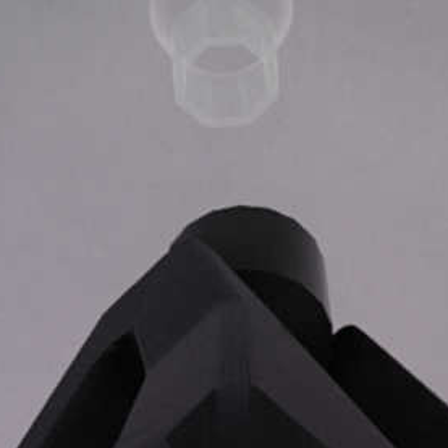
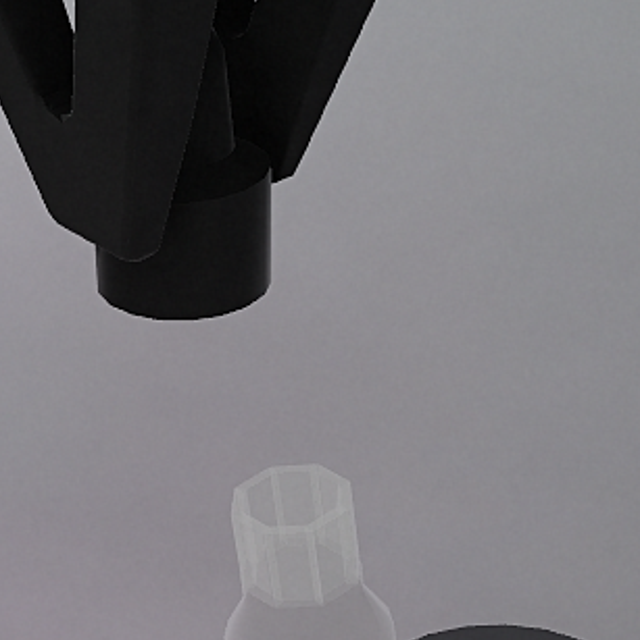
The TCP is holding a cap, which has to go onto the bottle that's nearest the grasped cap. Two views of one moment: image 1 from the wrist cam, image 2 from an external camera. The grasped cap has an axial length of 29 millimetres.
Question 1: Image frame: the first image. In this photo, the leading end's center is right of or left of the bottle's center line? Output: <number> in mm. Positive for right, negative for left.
0.5

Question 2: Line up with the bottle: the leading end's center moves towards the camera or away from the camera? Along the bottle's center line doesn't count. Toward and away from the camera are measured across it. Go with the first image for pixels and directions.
towards

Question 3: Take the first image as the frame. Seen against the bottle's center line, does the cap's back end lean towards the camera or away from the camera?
towards
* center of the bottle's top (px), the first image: [226, 82]
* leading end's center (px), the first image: [244, 275]
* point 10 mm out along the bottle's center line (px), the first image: [229, 124]
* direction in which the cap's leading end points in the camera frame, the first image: [-0.01, -0.54, 0.84]
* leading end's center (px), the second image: [183, 280]
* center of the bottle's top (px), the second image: [290, 498]
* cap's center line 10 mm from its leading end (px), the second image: [179, 193]
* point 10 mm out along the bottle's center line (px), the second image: [280, 424]
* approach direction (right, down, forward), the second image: [0.18, 0.84, 0.52]
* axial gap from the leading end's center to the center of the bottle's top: 29.0 mm
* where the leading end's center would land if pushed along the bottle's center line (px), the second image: [218, 504]
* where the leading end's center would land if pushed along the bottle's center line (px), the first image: [234, 136]
